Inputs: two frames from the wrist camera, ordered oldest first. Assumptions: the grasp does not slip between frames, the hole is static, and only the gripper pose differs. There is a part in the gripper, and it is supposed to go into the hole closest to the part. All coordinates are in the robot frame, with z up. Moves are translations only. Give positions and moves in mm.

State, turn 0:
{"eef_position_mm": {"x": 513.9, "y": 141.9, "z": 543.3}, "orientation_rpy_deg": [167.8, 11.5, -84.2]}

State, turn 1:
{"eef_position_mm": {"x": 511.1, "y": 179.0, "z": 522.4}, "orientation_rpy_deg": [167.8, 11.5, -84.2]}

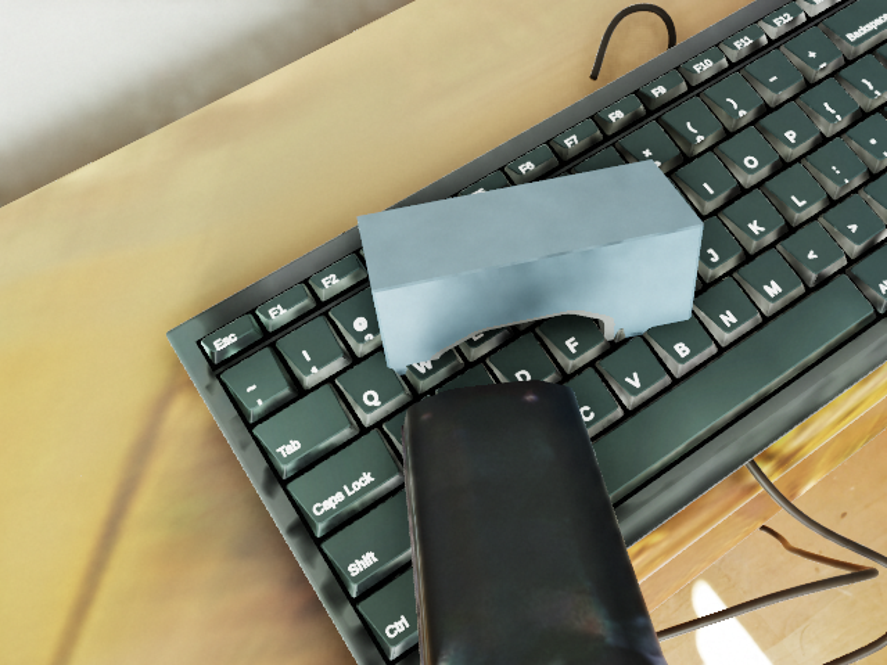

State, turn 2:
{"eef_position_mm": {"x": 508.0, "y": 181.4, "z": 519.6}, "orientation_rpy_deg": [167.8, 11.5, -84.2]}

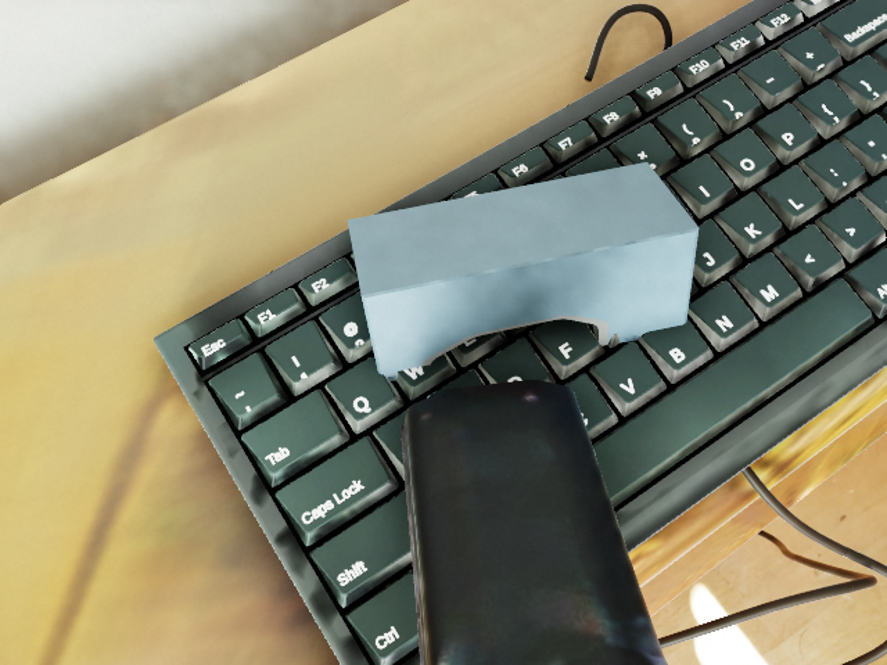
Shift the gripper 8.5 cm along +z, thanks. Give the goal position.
{"x": 508.0, "y": 181.4, "z": 604.6}
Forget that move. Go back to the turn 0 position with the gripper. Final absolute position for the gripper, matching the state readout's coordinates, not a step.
{"x": 513.9, "y": 141.9, "z": 543.3}
